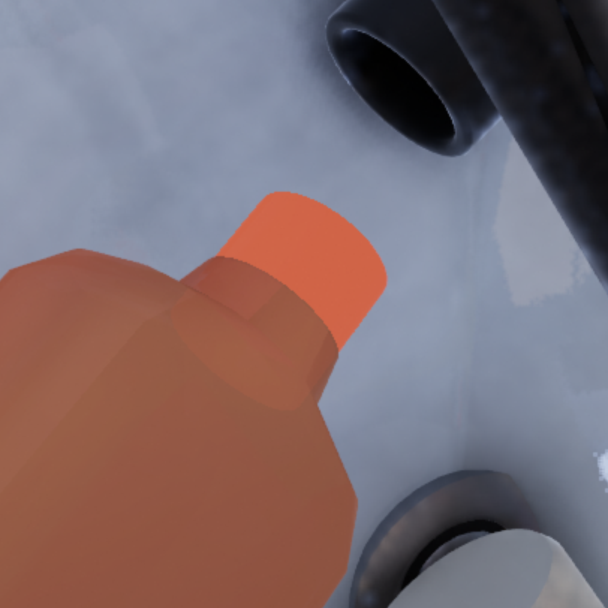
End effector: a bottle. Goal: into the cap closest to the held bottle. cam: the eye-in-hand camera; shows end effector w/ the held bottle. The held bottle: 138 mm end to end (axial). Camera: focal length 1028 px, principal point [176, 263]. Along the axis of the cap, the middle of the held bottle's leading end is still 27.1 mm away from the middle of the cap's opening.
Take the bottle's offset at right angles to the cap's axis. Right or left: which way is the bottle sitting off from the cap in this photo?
right
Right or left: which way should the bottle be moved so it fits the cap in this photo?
left
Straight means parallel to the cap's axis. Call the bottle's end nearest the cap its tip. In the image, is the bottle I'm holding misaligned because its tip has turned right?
No
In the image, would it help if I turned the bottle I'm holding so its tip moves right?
Yes
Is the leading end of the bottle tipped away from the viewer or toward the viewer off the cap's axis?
away
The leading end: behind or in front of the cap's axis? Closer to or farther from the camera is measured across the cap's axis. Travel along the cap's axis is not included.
in front
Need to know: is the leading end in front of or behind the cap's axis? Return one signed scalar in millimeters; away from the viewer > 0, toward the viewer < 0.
-5.9
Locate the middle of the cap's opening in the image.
[392, 90]
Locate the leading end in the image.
[322, 245]
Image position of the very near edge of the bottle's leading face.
[347, 219]
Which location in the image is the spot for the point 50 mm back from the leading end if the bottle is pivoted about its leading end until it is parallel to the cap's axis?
[87, 482]
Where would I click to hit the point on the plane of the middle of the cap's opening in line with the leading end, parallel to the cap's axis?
[444, 121]
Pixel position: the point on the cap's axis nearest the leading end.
[274, 208]
